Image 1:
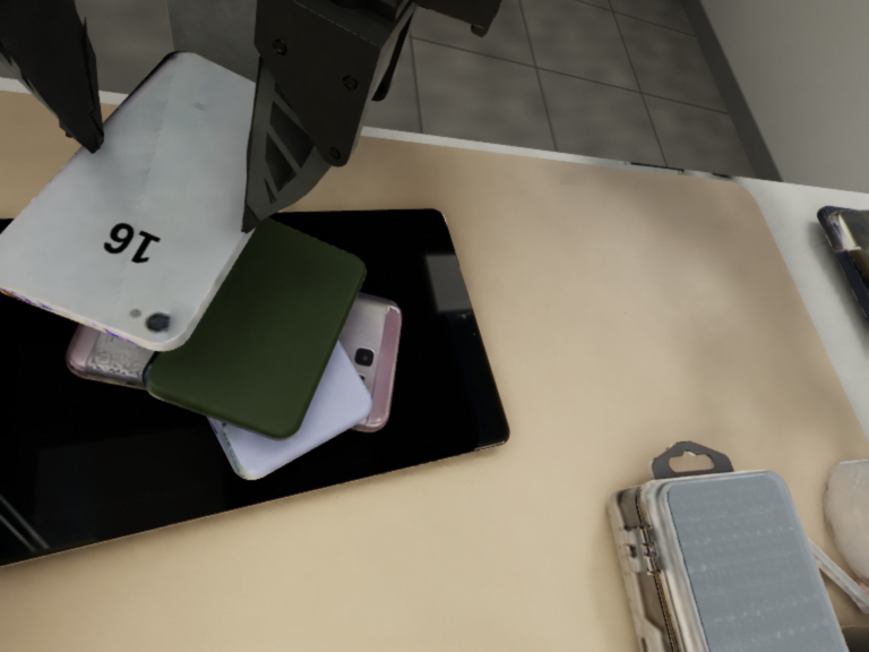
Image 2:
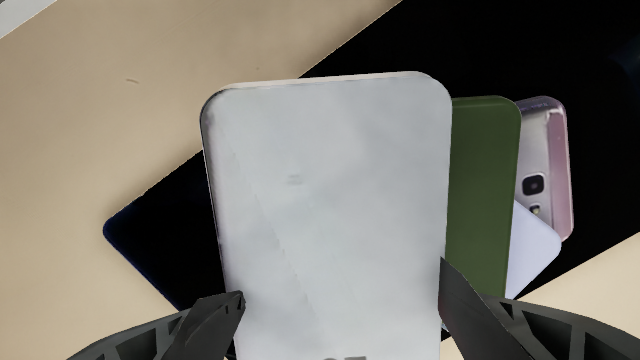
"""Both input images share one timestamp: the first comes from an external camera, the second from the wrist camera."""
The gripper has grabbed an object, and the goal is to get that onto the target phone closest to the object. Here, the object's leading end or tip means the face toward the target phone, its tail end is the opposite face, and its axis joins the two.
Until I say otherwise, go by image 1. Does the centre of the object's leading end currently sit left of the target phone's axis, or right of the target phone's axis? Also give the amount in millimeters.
Left, 28 mm
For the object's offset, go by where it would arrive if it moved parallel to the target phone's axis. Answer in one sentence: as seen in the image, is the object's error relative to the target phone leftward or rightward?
Its error is leftward.
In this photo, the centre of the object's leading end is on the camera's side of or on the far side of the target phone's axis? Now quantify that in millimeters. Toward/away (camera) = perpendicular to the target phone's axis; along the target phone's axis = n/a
Far side, 29 mm
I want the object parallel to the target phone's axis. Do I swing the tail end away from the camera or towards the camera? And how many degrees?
Away, 1°
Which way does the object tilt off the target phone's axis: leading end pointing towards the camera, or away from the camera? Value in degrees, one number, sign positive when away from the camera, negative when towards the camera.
1
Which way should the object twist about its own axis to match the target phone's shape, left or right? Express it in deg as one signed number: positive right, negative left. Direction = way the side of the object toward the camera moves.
0
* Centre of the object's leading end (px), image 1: (177, 192)
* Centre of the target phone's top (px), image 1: (267, 314)
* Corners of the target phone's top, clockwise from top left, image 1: (245, 206), (370, 261), (292, 442), (132, 384)
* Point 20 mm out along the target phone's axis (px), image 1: (268, 294)
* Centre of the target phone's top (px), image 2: (430, 226)
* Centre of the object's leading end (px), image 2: (333, 275)
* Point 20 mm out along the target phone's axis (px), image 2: (444, 251)
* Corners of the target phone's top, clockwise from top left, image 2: (342, 111), (525, 98), (504, 322), (353, 331)
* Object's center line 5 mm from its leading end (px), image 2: (334, 285)
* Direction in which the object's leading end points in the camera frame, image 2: [-0.02, -0.37, 0.93]
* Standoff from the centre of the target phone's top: 48 mm
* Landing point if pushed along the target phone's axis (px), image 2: (329, 207)
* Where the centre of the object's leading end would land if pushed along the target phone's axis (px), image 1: (192, 259)
